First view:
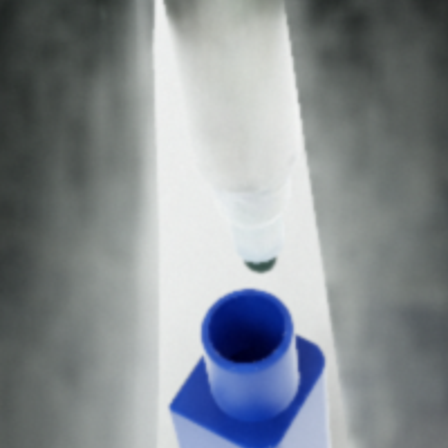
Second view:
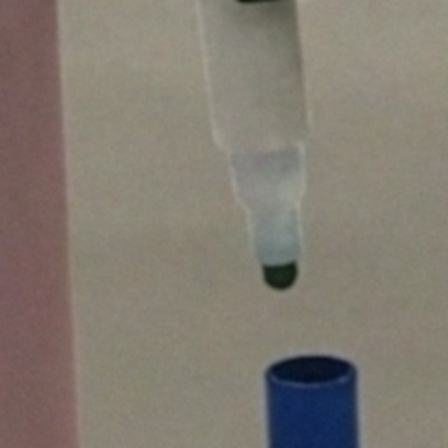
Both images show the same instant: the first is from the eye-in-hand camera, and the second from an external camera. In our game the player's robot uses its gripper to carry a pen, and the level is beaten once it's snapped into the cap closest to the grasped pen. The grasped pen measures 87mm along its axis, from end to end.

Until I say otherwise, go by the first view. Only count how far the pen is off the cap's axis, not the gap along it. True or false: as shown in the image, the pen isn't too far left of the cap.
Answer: True
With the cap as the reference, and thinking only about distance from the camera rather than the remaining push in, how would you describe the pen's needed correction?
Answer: Closer to the camera
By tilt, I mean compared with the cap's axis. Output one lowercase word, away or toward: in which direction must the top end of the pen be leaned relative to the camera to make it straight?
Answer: toward
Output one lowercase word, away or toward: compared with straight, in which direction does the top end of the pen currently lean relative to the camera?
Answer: away
